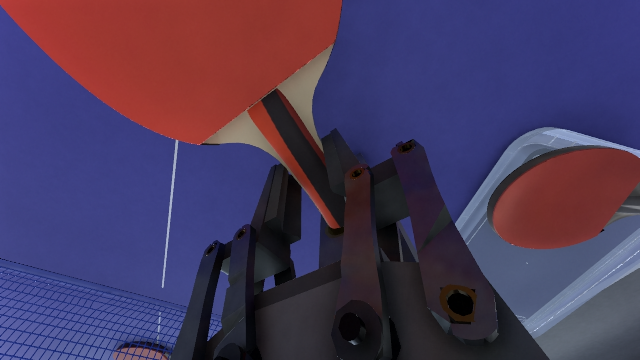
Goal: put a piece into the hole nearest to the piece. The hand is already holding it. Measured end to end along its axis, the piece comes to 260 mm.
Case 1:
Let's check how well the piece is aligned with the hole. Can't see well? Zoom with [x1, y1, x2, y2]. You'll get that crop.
[240, 80, 420, 260]
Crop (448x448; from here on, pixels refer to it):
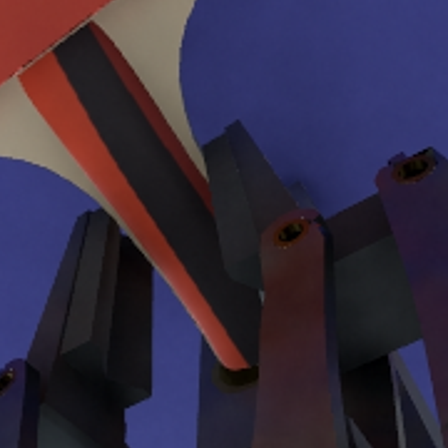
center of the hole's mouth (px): (265, 348)
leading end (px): (266, 334)
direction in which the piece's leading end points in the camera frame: [0.54, 0.73, 0.41]
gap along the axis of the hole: 0.48 cm
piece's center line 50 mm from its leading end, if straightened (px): (174, 216)
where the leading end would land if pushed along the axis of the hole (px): (274, 344)

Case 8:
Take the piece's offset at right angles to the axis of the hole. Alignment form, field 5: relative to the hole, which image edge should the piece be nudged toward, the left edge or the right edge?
Left edge

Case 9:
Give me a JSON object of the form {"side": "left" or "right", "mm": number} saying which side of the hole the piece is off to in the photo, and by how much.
{"side": "right", "mm": 2.8}

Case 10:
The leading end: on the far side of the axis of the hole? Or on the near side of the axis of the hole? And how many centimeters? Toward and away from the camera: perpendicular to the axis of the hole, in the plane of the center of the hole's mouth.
near side, 0.14 cm

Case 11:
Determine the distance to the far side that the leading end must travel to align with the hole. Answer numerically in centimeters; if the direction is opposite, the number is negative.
0.14

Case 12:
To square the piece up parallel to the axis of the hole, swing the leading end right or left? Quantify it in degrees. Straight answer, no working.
right, 1°

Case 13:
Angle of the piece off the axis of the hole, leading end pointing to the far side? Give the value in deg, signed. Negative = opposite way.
4

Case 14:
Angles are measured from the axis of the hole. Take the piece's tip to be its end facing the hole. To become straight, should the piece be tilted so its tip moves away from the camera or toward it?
It should be tilted so its tip moves toward the camera.
